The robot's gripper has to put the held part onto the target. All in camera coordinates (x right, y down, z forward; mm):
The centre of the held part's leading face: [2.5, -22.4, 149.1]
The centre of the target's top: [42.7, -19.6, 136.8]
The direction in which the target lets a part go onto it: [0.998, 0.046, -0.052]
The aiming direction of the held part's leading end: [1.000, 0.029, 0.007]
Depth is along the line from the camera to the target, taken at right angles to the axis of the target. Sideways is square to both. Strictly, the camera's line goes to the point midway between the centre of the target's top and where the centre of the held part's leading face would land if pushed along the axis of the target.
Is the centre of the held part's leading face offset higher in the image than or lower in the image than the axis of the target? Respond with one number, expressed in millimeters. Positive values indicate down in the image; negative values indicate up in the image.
0.6
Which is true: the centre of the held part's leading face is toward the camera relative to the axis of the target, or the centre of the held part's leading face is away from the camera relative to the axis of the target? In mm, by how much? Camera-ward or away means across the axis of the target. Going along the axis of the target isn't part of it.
Away, 10.2 mm
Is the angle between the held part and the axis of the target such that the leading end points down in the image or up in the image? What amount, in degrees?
0°
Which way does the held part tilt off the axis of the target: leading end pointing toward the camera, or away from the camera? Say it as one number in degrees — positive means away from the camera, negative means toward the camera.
3
